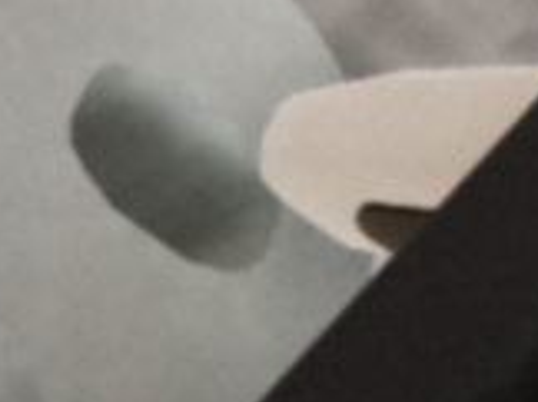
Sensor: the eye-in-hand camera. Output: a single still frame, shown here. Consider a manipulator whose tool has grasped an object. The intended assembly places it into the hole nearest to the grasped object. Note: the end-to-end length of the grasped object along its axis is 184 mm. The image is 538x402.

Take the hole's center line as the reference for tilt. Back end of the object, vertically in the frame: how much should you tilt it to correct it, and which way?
14.8°, up
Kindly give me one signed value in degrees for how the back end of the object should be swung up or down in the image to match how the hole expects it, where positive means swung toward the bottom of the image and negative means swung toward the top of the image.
-14.8°
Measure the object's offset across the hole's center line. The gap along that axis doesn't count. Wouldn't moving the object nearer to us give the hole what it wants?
Yes
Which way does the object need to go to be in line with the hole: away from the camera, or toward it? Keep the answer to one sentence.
It needs to go toward the camera.
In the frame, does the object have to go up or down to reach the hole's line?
It has to go up in the frame.
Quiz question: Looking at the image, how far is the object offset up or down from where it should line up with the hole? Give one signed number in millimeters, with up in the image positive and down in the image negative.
-2.3 mm
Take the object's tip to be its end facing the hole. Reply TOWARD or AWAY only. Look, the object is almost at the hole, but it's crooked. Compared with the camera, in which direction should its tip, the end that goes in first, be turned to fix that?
TOWARD
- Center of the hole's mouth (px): (179, 168)
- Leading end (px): (291, 170)
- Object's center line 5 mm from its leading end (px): (356, 172)
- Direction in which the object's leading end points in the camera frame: [-0.69, 0.11, 0.72]
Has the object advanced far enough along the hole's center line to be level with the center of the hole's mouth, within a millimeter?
No
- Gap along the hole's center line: 7.1 mm
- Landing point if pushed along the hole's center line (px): (208, 203)
